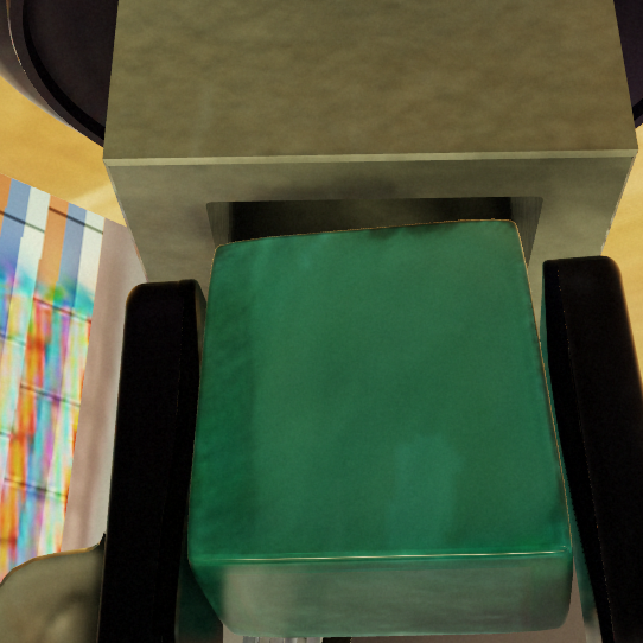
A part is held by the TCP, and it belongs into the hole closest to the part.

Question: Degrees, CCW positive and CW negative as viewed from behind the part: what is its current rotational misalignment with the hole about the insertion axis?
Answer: 6°
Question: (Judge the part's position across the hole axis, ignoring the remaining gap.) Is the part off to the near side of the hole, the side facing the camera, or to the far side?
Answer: near
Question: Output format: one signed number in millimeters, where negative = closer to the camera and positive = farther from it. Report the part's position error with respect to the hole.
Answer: -15
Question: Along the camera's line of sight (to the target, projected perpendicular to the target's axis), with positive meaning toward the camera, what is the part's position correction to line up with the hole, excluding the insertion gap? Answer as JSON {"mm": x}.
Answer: {"mm": -15}
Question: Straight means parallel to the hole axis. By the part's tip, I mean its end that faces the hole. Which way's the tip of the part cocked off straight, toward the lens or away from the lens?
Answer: Away
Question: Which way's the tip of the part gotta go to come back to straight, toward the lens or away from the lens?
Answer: Toward
